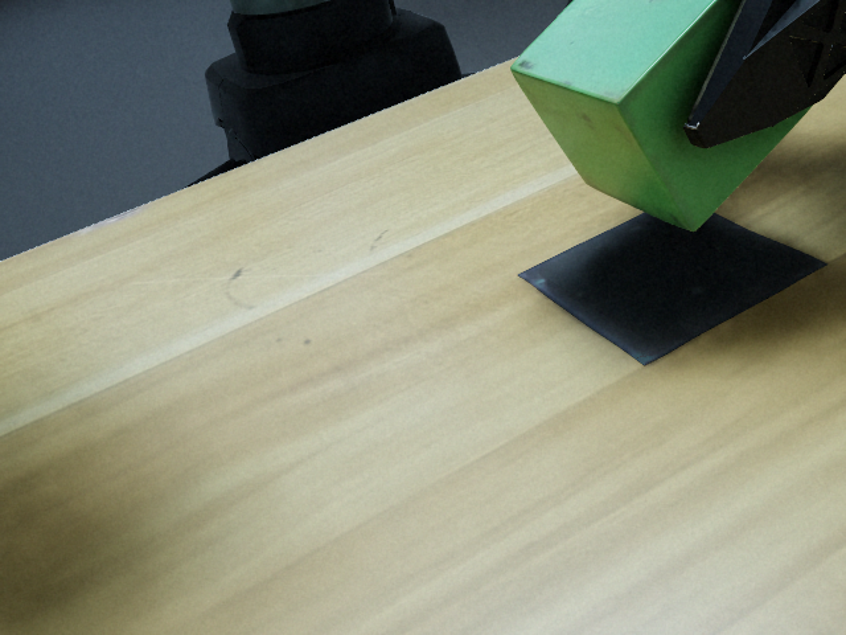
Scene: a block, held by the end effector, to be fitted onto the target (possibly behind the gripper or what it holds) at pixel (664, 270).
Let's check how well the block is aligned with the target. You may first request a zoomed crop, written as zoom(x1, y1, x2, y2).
zoom(326, 0, 846, 520)
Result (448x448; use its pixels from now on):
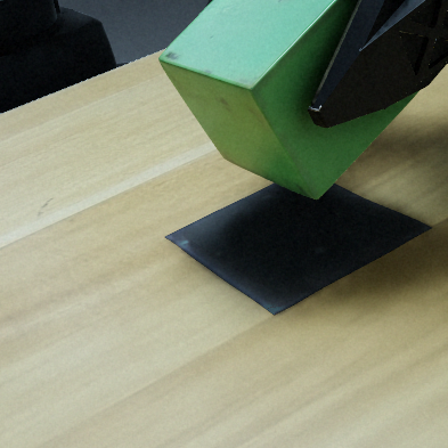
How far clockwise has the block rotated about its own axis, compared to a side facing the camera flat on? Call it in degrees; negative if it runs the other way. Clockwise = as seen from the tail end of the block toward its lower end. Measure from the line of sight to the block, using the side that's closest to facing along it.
-27
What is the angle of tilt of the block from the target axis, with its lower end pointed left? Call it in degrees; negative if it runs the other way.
-21
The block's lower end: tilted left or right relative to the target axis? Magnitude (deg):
right, 21 deg
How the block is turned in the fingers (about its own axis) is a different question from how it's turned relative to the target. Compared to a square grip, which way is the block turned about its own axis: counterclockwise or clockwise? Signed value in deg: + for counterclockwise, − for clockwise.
-3
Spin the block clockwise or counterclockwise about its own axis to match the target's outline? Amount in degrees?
counterclockwise, 1 deg
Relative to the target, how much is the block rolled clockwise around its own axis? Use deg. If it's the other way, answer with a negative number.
1
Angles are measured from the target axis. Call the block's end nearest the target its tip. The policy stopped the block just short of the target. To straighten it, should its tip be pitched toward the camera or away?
Its tip should be pitched toward the camera.
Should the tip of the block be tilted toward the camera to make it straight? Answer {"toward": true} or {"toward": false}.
{"toward": true}
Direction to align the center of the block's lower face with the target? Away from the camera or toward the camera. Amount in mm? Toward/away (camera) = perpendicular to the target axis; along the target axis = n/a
toward, 12.3 mm
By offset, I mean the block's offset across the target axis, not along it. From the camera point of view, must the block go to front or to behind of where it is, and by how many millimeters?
To front, 12.3 mm
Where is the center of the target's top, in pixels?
(291, 232)
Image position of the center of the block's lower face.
(316, 127)
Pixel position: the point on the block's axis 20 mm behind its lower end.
(286, 74)
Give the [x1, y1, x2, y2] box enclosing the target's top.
[159, 168, 433, 316]
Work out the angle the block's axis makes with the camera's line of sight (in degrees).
52 deg
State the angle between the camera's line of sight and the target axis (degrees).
57 deg
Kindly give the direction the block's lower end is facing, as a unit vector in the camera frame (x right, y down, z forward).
[0.56, 0.58, 0.60]
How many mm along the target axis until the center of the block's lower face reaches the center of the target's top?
25.5 mm
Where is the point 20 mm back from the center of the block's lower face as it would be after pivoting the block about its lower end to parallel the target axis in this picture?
(315, 56)
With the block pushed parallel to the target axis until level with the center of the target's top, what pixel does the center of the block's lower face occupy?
(318, 208)
